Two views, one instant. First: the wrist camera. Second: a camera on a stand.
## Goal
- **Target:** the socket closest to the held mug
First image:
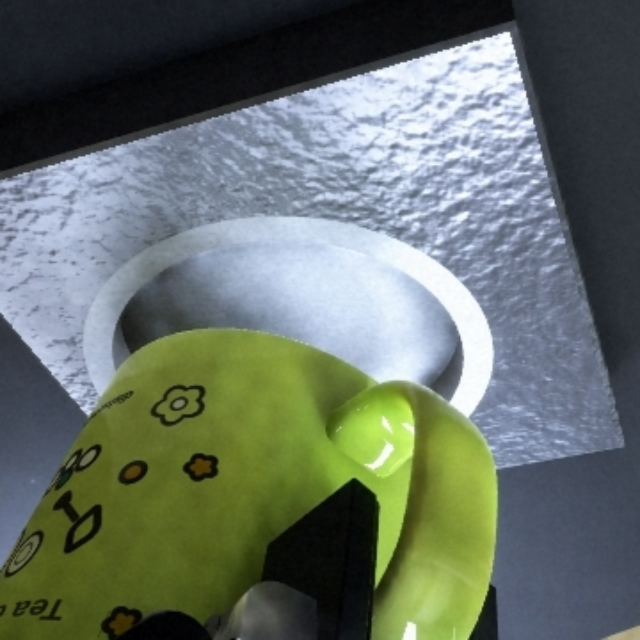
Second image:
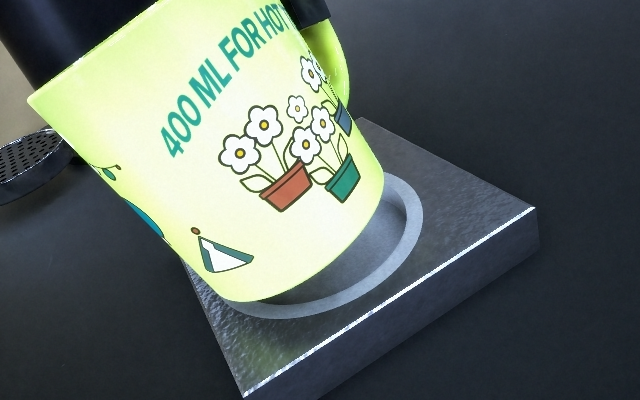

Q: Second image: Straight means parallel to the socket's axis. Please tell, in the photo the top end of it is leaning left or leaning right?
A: left

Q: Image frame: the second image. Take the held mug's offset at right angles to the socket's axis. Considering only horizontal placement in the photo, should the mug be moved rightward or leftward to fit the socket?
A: It should be moved rightward.

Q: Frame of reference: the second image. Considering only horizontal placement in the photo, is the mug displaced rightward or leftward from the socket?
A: It's displaced leftward.

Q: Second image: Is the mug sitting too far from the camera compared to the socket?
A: No

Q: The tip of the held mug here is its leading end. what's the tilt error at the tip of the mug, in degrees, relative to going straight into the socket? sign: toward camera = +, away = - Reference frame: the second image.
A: +6.2°

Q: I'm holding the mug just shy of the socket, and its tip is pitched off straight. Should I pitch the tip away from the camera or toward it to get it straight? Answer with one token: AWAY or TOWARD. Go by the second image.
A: AWAY

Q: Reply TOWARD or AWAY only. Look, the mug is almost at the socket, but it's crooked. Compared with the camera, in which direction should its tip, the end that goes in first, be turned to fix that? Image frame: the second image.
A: AWAY
